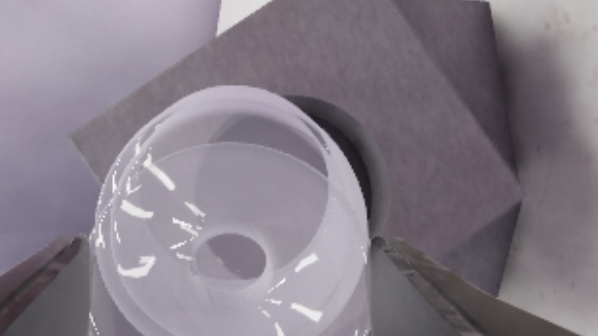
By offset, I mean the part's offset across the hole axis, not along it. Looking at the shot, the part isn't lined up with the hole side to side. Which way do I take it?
Right
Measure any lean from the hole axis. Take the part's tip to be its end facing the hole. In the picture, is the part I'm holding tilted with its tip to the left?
No
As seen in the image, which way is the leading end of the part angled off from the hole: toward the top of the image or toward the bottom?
top
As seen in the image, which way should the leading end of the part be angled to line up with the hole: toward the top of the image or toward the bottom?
bottom
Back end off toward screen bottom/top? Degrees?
Toward screen bottom, 13°
